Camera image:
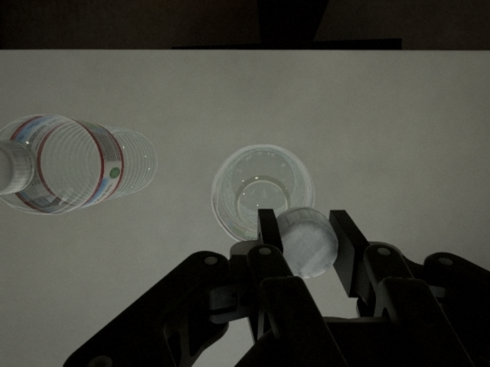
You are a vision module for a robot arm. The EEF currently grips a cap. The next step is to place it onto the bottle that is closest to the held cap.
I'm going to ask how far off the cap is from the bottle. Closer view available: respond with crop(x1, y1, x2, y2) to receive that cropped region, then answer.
crop(220, 160, 400, 340)
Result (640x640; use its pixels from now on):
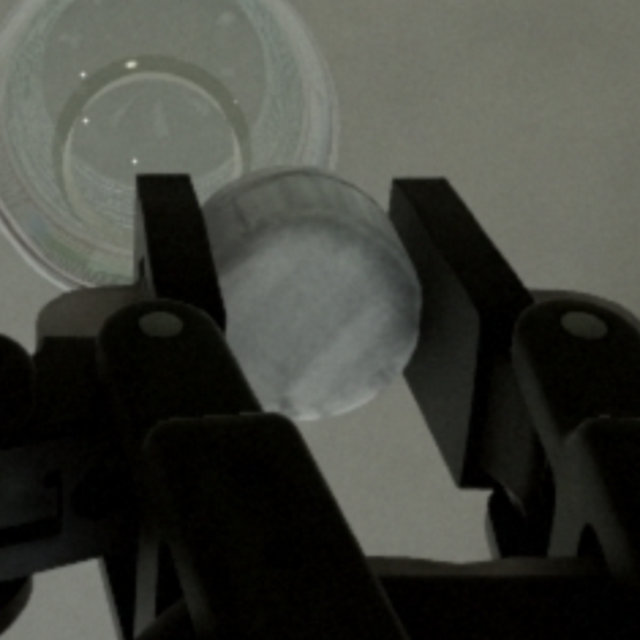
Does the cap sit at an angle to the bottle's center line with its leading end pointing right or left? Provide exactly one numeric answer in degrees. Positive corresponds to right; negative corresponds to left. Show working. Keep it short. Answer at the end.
Leading end at (288, 266)
10 mm back along its center line: (301, 304)
If it were straight, that would be at (296, 284)
The difference has a component of 6.1 px right
At about 8.37 px/mm, that's 6.1 / 8.37 = 0.7 mm
Its rear end leans asin(0.7 / 10) = 4° that way, so its leading end points left
=> -4
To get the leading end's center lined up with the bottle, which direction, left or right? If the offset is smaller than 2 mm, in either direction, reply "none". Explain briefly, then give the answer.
Leading end at (288, 266), bottle at (151, 154)
Gap along the axis ≈ 26.2 mm
Pushed straight on, it lands at (270, 228)
Its miss has a component of 119.0 px right
Scale that way ≈ 6.81 px/mm
Offset = 119.0 / 6.81 = 17.5 mm
=> left
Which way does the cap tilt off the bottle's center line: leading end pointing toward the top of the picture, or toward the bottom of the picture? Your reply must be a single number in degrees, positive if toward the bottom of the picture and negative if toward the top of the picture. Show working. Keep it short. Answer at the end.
Leading end at (288, 266)
10 mm back along its center line: (301, 304)
If it were straight, that would be at (296, 284)
The difference has a component of 21.1 px toward the bottom of the picture
At about 8.16 px/mm, that's 21.1 / 8.16 = 2.6 mm
Its rear end leans asin(2.6 / 10) = 15° that way, so its leading end points toward the top of the picture
=> -15
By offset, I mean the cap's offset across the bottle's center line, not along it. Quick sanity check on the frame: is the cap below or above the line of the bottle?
Below
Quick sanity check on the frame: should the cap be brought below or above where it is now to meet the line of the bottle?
Above
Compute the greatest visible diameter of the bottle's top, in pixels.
202 px
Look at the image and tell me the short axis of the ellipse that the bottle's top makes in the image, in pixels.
198 px
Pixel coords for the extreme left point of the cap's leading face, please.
(176, 269)
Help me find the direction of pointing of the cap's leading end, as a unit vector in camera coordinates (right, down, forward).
[-0.02, -0.33, 0.94]
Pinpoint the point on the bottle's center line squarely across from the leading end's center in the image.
(151, 180)
